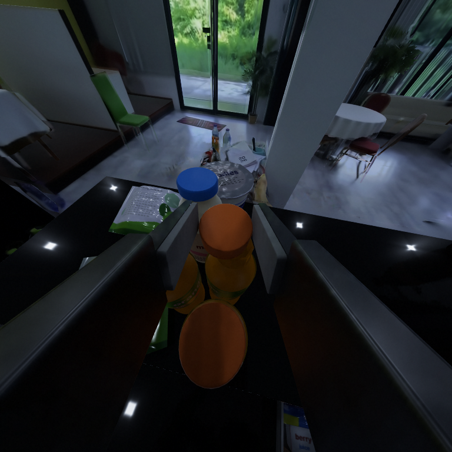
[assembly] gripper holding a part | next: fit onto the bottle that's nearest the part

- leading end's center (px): (225, 236)
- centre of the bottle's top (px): (235, 243)
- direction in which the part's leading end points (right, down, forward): [-0.03, 0.44, 0.90]
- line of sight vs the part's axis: 22°
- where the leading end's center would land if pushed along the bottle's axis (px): (224, 240)

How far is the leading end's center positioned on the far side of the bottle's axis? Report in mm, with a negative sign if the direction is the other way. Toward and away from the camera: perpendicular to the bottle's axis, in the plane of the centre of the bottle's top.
1.4

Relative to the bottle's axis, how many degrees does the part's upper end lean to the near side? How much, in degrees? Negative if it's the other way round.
10

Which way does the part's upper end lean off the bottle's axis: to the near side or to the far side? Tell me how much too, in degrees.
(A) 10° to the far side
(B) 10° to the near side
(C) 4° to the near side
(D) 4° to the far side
B
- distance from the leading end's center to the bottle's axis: 7.9 mm
